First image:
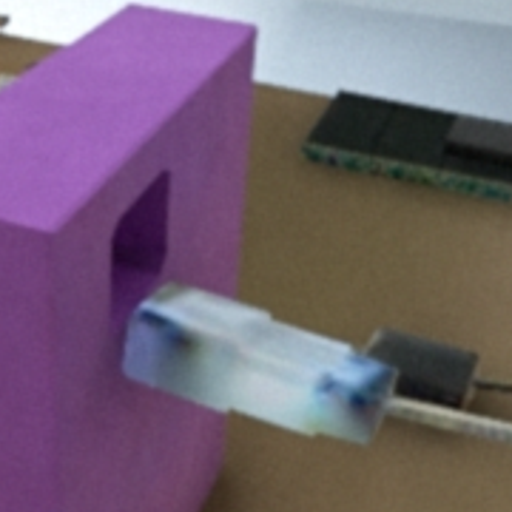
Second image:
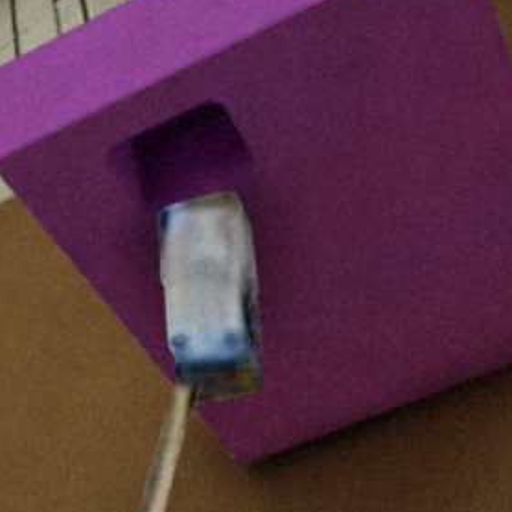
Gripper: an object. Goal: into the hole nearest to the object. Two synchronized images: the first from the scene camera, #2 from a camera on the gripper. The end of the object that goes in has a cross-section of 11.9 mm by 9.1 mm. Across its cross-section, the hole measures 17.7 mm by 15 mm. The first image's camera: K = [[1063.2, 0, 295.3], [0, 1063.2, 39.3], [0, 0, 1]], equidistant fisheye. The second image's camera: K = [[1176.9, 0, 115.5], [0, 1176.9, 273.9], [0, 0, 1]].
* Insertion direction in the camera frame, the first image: [-0.96, -0.17, 0.21]
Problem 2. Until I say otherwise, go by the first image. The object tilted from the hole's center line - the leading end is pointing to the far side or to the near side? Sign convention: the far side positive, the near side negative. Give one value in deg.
1.9
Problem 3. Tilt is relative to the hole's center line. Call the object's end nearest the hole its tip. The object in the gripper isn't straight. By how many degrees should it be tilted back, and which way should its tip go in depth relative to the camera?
1.9°, tip toward the camera
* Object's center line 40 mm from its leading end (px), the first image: (478, 426)
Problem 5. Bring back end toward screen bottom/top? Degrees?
Toward screen top, 3.8°
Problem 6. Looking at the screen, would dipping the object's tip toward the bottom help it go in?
Yes
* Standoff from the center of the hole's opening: 1 mm
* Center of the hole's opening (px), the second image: (181, 161)
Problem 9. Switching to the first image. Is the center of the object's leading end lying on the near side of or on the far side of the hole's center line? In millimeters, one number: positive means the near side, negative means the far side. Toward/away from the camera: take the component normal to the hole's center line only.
-4
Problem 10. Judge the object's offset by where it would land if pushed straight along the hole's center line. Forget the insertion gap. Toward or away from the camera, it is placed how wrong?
Too far away from the camera
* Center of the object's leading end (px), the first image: (145, 326)
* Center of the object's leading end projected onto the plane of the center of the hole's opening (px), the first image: (134, 323)
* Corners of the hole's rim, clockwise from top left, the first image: (171, 160), (166, 267), (109, 343), (111, 227)
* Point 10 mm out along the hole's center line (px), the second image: (191, 210)
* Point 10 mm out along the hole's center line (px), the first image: (223, 268)
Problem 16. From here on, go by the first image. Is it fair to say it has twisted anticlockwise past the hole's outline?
No
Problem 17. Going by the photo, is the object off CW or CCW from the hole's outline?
It's off 7.2° CW.
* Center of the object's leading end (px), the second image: (203, 215)
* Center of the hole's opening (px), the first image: (140, 249)
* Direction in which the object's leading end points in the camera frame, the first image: [-0.94, -0.22, 0.26]
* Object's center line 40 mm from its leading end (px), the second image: (235, 456)
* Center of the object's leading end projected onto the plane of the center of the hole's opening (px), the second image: (202, 209)
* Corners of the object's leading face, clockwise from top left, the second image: (154, 206), (233, 183), (251, 224), (175, 246)
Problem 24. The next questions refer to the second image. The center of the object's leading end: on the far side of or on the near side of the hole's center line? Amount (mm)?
Far side, 10 mm
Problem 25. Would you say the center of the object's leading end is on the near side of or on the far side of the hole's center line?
Far side
